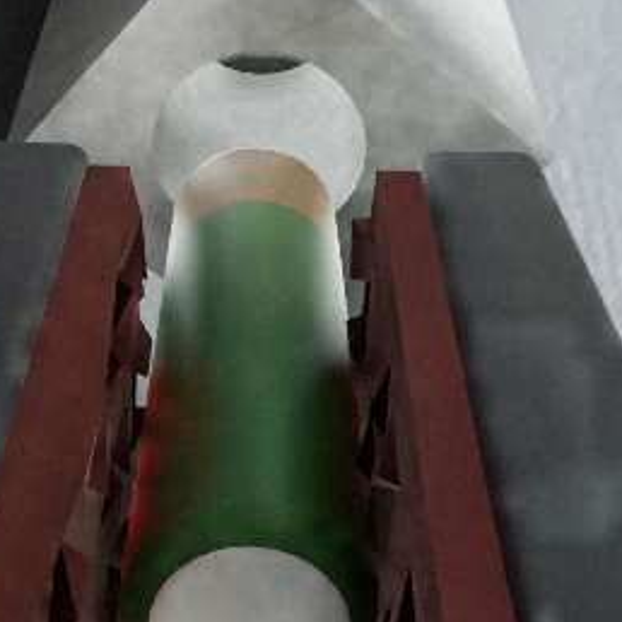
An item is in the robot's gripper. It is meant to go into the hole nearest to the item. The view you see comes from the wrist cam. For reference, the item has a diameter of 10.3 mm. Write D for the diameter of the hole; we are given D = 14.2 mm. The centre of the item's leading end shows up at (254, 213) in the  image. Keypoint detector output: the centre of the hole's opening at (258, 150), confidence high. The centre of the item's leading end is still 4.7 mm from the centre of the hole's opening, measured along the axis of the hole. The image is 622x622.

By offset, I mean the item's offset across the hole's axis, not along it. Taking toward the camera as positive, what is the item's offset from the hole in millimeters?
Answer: -2.2 mm

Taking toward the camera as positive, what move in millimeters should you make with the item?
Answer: 2.2 mm

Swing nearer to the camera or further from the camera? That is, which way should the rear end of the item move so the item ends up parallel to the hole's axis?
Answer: Further
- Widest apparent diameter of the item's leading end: 154 px
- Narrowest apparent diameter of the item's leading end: 142 px
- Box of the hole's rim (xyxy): [152, 52, 365, 240]
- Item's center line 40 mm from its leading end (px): (250, 567)
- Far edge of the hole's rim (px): (256, 241)
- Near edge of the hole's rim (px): (261, 51)
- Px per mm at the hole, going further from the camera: 13.3
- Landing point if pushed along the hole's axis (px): (254, 178)
